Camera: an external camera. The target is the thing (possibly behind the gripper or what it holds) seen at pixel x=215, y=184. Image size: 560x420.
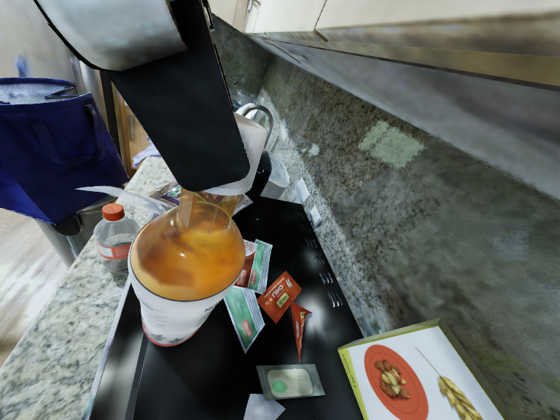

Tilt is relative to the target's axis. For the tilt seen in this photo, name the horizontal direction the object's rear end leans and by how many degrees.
Left, 5°
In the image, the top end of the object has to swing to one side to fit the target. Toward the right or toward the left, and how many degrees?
Toward the right, 5°
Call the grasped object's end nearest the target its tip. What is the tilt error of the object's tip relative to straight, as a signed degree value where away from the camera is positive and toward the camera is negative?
-8°
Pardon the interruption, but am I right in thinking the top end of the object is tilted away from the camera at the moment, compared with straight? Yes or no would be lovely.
Yes
